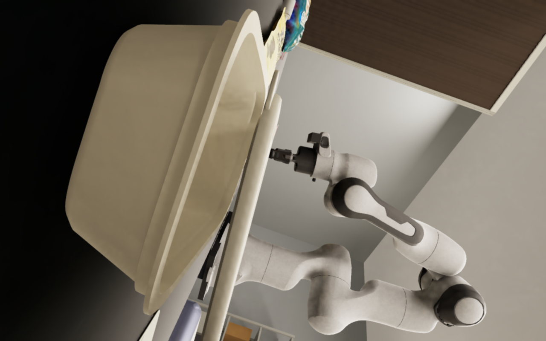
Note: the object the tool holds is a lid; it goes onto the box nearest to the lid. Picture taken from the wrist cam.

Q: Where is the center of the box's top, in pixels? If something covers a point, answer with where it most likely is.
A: (232, 160)
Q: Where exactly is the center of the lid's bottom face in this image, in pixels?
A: (244, 203)
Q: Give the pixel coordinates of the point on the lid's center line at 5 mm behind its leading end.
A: (252, 205)
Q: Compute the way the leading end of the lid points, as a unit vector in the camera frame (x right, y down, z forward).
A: [-0.97, -0.25, -0.02]
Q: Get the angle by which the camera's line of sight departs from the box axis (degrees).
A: 83
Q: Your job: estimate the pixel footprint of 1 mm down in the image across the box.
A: 1.6
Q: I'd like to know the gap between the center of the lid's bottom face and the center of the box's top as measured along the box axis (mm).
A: 15.5
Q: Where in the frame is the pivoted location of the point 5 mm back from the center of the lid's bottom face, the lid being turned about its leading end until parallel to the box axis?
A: (252, 206)
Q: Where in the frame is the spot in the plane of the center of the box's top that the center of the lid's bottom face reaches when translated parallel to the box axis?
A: (221, 195)
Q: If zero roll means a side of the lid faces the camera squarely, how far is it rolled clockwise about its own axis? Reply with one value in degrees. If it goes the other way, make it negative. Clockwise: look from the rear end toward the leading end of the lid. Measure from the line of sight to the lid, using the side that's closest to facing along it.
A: -13
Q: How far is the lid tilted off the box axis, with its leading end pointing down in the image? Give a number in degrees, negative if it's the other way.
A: 5
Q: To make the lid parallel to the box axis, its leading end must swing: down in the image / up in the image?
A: Up
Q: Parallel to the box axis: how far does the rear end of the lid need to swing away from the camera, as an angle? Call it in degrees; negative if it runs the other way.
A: 0
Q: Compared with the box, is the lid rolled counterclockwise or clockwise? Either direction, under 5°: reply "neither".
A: neither
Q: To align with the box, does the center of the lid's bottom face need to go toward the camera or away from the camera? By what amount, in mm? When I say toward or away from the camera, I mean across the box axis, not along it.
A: Unclear from this view: probably between 11.0 mm toward and 8.0 mm away. A closer look or another angle would help.
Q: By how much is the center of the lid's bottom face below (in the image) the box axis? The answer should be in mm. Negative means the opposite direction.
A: 22.7
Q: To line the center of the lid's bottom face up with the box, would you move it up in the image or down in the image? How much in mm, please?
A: 22.7 mm up
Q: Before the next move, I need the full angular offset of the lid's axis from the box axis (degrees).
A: 5
